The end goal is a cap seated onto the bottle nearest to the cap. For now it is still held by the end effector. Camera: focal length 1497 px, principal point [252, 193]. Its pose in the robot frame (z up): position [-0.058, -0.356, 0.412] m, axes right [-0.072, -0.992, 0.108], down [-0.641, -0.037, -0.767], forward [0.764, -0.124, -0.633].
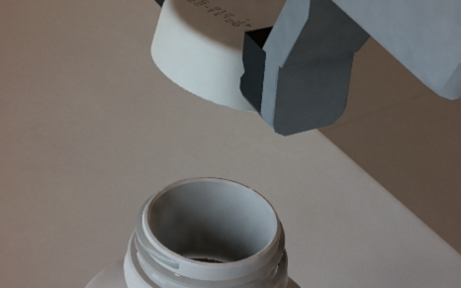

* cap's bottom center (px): [234, 70]
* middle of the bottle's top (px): [212, 219]
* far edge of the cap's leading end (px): [236, 35]
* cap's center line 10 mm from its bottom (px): [246, 30]
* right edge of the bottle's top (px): [281, 227]
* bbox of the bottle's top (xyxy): [143, 175, 281, 266]
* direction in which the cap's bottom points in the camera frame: [-0.26, 0.83, 0.49]
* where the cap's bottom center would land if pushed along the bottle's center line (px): [217, 209]
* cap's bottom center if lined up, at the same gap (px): [229, 79]
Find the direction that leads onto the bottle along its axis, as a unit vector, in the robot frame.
[0.00, 0.00, -1.00]
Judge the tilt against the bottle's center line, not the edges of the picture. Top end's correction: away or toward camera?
toward
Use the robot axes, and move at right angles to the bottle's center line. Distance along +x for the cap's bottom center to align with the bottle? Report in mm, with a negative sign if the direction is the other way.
-3.6
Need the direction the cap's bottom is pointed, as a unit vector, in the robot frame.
[-0.14, 0.17, -0.98]
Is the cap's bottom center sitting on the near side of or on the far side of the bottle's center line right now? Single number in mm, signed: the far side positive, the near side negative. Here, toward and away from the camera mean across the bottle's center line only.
3.8
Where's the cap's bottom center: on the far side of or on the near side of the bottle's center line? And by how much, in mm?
far side, 3.8 mm
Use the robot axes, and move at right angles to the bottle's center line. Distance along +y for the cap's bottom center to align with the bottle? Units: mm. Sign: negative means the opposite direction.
1.5
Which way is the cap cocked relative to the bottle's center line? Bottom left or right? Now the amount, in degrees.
left, 8°
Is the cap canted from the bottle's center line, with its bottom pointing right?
no
